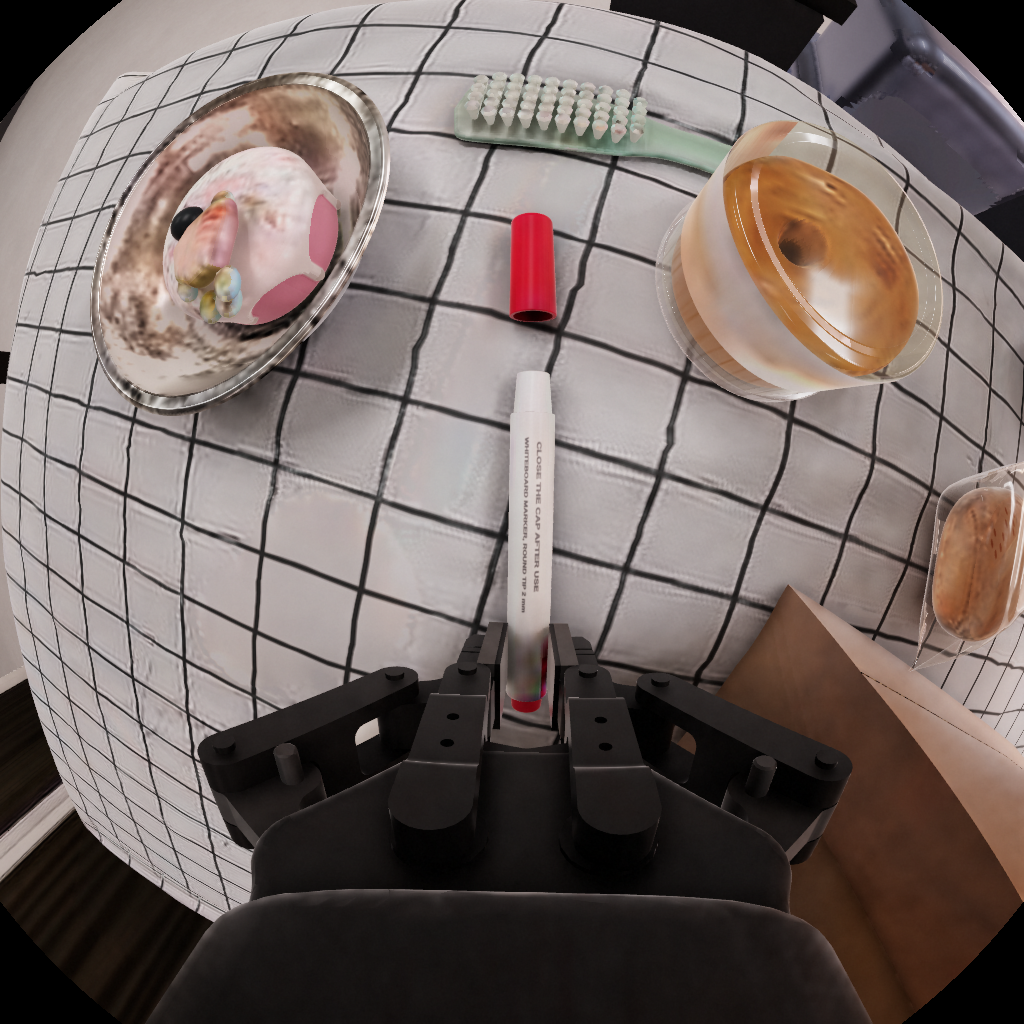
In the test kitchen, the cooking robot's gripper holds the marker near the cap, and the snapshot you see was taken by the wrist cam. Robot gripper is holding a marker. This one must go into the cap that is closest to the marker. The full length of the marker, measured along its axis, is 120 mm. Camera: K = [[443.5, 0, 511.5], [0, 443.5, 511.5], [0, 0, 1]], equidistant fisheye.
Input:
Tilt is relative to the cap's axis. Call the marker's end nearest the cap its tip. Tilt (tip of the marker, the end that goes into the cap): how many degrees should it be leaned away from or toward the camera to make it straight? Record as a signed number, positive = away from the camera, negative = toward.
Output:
-5°

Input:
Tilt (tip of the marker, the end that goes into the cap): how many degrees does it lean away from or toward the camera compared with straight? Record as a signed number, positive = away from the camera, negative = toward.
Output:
5°

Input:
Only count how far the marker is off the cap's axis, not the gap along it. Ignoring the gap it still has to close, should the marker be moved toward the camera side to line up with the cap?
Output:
Yes

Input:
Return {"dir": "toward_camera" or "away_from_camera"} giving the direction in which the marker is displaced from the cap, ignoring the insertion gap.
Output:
{"dir": "away_from_camera"}
